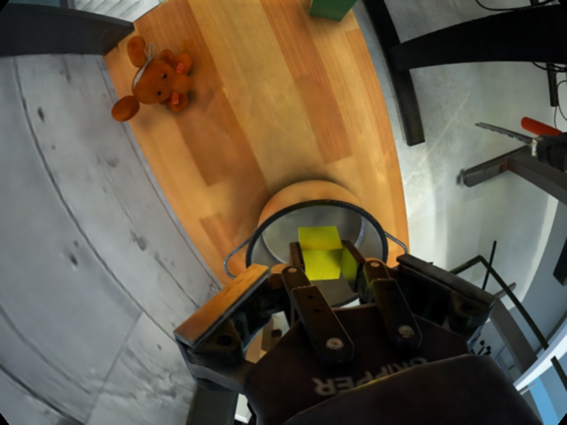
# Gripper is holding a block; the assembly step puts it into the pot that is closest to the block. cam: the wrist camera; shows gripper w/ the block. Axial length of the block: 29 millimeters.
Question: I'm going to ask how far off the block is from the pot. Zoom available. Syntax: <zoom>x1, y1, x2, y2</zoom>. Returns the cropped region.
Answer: <zoom>180, 50, 490, 360</zoom>
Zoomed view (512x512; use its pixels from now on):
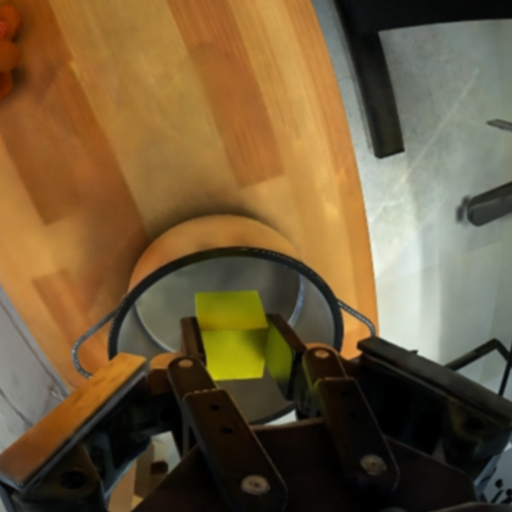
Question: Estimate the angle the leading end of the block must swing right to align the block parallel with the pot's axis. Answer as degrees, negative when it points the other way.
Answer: -0.4
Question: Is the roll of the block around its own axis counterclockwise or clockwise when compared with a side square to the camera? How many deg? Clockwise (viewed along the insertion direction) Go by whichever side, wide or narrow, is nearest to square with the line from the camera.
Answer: Clockwise, 9.8 deg
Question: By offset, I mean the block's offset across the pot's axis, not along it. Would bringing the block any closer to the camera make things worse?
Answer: Yes
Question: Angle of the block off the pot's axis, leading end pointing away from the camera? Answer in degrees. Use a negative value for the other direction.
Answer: -0.8
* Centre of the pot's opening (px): (228, 358)
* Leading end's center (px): (225, 316)
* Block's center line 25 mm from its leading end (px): (231, 349)
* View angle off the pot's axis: 41.5 deg
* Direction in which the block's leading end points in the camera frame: [0.02, -0.48, 0.88]
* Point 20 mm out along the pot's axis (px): (232, 384)
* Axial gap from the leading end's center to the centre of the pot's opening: 2.9 mm
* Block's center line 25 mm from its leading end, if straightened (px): (231, 348)
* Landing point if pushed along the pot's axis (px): (225, 312)
